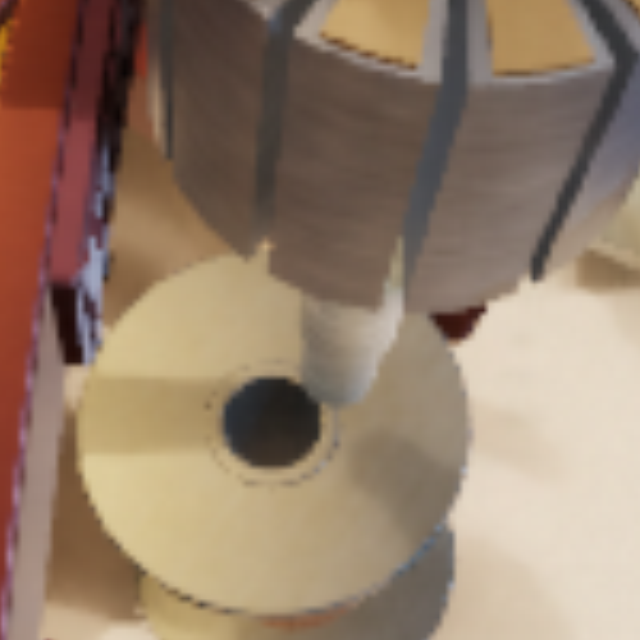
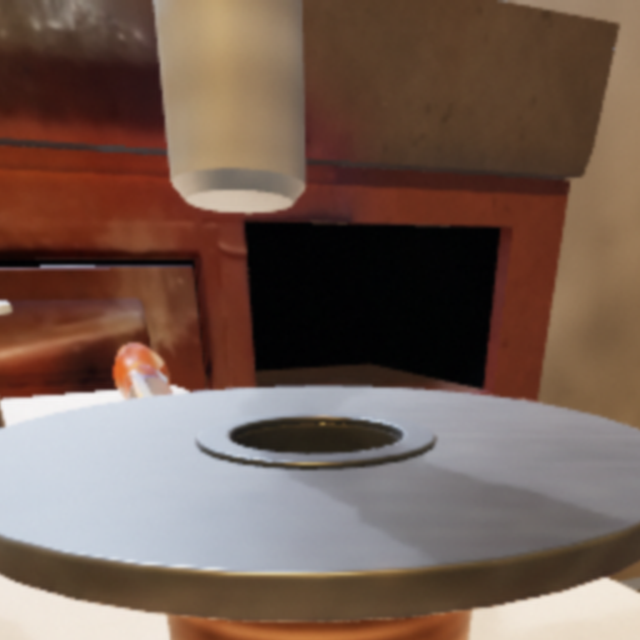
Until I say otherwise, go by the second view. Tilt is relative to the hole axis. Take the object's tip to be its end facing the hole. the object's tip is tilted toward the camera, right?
yes
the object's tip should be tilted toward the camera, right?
no
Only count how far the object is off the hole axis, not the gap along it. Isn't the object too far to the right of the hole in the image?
No
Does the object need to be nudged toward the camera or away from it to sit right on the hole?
Toward it
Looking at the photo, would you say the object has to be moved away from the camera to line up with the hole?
No
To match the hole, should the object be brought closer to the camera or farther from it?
Closer
